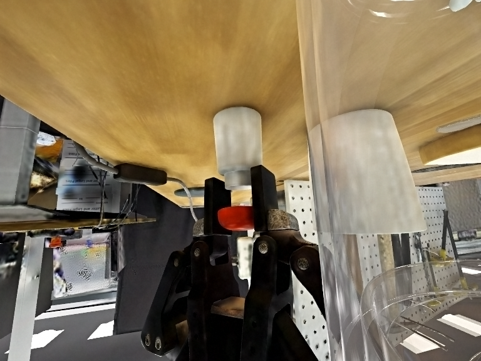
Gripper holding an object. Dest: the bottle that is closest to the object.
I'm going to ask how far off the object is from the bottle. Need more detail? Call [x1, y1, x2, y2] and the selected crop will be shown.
[210, 160, 310, 260]
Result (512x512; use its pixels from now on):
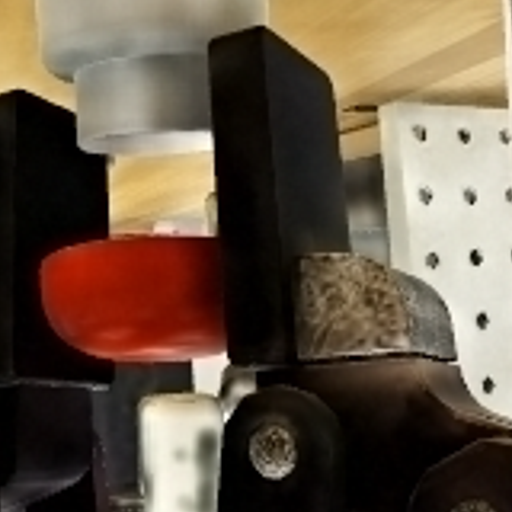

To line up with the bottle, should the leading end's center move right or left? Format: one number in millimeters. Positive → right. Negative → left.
1

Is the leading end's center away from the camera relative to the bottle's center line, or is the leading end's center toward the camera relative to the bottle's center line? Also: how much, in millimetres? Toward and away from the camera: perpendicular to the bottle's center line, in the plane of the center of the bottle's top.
Unclear from this view: probably between 15 mm toward and 2 mm toward. A closer look or another angle would help.

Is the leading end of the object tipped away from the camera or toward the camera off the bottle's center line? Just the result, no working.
away

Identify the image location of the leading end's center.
[160, 259]

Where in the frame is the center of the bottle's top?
[160, 145]

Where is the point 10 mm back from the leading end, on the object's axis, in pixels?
[163, 341]

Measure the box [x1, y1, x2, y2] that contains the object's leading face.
[40, 232, 279, 280]

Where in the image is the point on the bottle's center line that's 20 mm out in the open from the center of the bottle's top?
[168, 298]

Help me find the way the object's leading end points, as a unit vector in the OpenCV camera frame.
[-0.04, -0.94, 0.34]

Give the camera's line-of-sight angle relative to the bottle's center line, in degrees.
82 deg

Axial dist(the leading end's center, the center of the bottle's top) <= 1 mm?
no

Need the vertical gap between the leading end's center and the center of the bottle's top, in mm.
15 mm

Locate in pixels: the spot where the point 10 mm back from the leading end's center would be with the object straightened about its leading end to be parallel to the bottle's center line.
[164, 341]
